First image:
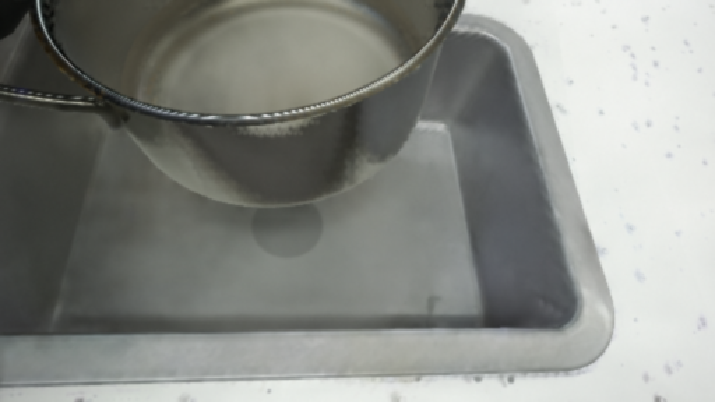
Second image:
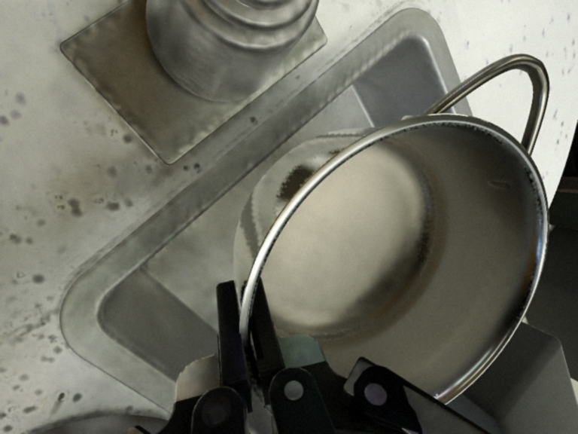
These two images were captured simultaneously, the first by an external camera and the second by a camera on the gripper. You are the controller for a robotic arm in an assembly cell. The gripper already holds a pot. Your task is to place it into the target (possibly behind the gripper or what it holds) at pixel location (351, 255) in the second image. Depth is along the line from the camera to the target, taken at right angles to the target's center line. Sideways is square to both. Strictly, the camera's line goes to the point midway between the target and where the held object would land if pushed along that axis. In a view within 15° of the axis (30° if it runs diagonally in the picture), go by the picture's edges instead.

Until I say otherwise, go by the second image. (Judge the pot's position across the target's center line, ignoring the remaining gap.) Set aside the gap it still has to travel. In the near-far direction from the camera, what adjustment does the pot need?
Move it farther from the camera.
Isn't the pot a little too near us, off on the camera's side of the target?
Yes
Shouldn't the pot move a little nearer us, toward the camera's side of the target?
No
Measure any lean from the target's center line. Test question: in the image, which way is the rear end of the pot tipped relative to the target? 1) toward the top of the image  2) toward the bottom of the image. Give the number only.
2
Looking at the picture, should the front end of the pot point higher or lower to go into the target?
lower
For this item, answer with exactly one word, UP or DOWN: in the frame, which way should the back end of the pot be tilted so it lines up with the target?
UP
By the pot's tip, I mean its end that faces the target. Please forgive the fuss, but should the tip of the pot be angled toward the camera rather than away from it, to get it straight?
Yes
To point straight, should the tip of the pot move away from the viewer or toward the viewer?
toward
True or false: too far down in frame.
False
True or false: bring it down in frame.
True
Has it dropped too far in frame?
No
